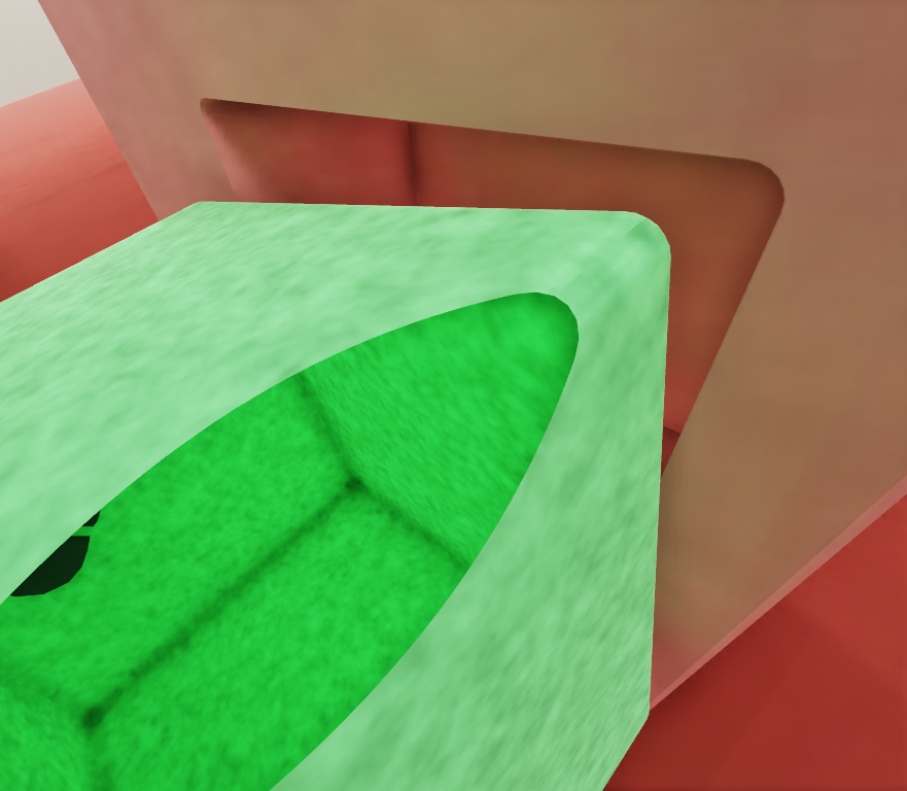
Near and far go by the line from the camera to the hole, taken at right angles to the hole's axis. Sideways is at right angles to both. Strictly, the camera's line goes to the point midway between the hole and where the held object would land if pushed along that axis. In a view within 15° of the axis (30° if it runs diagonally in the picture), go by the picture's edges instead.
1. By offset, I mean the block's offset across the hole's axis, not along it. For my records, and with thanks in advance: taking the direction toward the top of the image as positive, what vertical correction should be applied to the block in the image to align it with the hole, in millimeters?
+5.7 mm
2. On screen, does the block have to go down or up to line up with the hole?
Up
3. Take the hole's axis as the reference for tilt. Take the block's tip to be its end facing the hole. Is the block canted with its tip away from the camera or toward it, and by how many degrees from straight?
Tip toward the camera, 2.5°
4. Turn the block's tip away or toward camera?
away
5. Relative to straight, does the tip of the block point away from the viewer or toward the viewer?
toward
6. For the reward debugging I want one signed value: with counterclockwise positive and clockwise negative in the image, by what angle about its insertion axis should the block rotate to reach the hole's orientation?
-11.7°
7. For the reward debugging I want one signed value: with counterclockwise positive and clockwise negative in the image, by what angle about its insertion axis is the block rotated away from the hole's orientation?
11.7°
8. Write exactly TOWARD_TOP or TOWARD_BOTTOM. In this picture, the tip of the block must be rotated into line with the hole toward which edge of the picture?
TOWARD_TOP
